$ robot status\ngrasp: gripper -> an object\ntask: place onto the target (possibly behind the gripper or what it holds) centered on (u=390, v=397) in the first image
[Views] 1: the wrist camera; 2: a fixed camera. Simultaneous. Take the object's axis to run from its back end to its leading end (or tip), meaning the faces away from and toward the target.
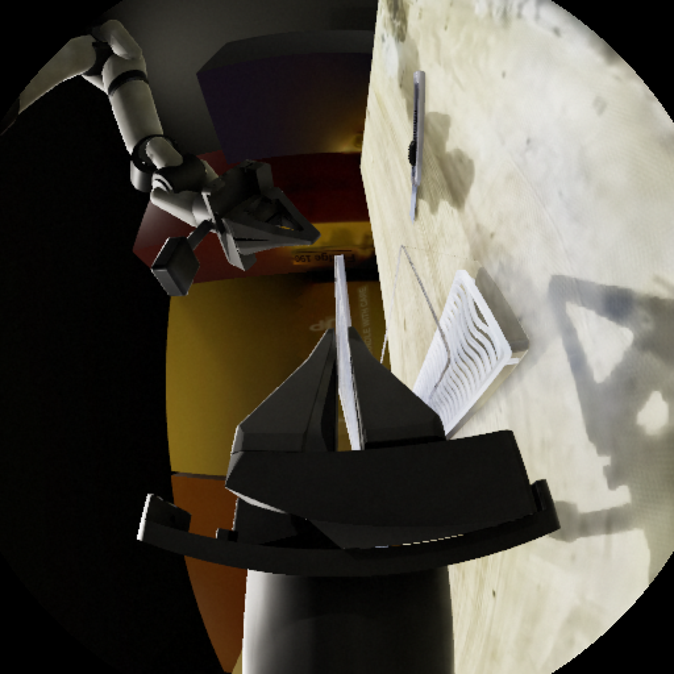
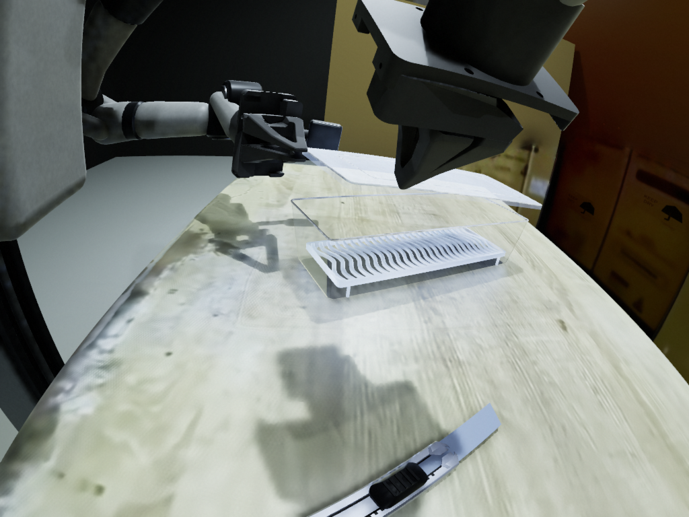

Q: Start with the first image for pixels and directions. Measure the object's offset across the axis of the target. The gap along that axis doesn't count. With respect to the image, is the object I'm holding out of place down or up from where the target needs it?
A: down
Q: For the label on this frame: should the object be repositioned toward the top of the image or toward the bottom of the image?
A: Top
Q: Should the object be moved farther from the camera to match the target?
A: No
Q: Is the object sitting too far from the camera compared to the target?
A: Yes
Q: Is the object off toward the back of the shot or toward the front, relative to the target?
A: Toward the back
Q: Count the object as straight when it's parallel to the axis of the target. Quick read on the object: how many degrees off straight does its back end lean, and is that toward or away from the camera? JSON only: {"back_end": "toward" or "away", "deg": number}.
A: {"back_end": "away", "deg": 6.3}
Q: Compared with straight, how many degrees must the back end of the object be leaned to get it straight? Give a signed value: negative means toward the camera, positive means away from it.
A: -6.3°
